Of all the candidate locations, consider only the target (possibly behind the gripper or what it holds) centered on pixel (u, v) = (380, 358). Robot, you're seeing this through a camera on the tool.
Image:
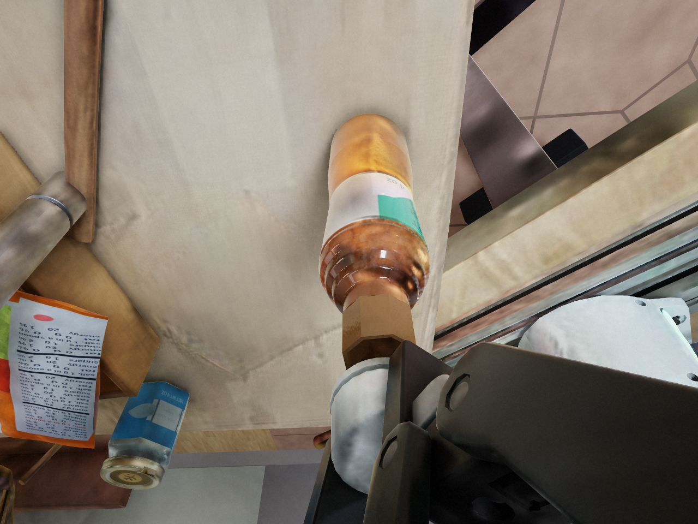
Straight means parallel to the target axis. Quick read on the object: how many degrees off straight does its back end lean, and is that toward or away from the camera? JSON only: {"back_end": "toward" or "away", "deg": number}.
{"back_end": "toward", "deg": 20}

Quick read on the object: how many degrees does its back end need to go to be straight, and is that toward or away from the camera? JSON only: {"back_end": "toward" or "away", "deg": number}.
{"back_end": "away", "deg": 20}

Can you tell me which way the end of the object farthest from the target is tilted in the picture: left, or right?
Right

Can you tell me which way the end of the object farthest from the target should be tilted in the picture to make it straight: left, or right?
Left

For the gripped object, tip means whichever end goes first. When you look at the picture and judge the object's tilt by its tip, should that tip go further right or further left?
The tip should go further right.
